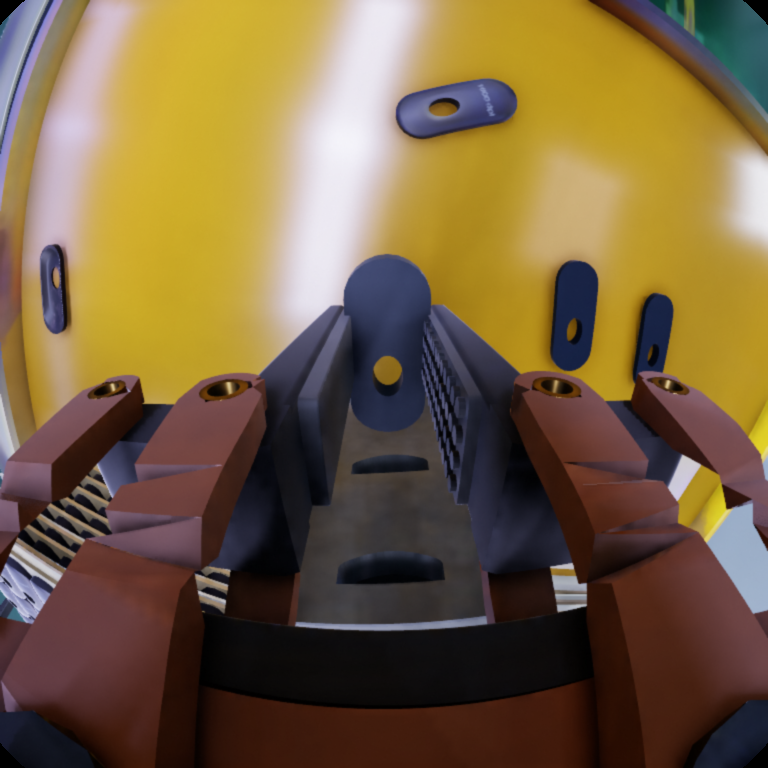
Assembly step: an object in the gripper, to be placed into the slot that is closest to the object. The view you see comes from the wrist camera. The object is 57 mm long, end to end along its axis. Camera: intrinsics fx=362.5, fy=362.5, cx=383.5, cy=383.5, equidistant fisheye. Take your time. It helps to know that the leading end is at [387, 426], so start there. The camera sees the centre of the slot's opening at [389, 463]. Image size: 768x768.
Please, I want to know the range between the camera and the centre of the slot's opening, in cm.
13.3 cm
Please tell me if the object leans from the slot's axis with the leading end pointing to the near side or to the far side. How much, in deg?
10° to the far side
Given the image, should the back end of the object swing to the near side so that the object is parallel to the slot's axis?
No
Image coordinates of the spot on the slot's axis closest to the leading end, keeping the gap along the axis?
[386, 423]
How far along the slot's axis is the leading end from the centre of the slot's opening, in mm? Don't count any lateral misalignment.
16.8 mm
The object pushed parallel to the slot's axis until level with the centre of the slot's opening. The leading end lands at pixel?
[391, 466]
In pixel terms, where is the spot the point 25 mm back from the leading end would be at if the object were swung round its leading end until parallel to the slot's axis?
[382, 356]
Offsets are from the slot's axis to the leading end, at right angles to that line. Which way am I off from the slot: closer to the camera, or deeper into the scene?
Closer to the camera.
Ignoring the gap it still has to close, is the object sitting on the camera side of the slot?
Yes
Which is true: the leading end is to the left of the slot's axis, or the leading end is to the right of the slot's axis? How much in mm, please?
0.3 mm right
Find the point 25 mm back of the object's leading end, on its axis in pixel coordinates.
[387, 361]
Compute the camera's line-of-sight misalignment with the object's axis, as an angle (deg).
50
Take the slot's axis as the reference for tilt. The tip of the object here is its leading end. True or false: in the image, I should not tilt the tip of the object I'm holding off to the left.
True
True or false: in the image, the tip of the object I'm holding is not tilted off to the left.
False
